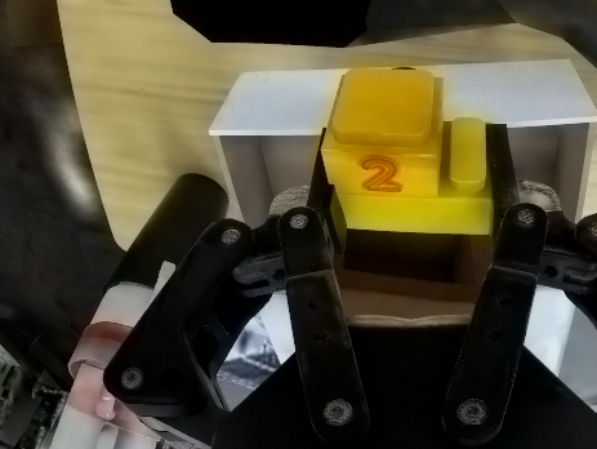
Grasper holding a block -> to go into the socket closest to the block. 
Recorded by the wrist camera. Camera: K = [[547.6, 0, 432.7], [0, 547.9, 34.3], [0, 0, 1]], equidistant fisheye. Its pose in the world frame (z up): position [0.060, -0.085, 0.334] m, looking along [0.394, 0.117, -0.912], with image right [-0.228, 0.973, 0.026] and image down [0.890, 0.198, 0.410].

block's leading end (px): [417, 193]
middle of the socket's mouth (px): [410, 245]
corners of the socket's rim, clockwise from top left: [349, 206], [468, 223], [476, 285], [342, 268]
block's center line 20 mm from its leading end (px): [415, 154]
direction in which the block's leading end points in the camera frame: [0.02, 0.80, 0.59]
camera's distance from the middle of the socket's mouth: 21.7 cm
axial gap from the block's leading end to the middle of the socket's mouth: 36.1 mm
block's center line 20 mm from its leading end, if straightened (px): [431, 146]
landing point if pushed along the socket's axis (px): [397, 263]
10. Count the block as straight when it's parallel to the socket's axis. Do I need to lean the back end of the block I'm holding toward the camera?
No.
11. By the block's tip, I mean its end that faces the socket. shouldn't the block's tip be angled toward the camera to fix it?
yes
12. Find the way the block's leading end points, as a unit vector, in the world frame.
[0.95, 0.25, -0.21]
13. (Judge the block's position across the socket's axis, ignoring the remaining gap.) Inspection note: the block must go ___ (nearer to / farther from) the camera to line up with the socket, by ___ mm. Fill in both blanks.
Farther from, 11.2 mm
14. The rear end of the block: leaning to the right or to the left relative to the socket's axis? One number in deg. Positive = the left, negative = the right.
11.5
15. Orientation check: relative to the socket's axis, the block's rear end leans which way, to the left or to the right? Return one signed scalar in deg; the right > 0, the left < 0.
-11.5
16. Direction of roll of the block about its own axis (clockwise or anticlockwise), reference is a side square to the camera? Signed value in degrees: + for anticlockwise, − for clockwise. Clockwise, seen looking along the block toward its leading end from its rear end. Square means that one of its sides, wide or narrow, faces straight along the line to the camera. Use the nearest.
-7.2
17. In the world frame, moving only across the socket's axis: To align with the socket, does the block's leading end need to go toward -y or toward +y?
+y
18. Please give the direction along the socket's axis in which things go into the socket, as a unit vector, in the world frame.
[1.00, 0.00, 0.00]
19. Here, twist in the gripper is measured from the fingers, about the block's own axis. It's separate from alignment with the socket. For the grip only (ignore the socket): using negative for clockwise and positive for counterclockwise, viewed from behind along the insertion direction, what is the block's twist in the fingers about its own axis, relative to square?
-3.8°
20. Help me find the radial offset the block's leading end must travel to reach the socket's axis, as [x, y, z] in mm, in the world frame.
[0.0, 4.9, -10.5]
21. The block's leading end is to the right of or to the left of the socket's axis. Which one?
left
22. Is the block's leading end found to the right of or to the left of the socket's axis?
left
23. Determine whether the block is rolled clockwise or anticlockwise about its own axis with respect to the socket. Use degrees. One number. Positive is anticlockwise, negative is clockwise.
-4.5
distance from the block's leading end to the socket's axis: 11.5 mm
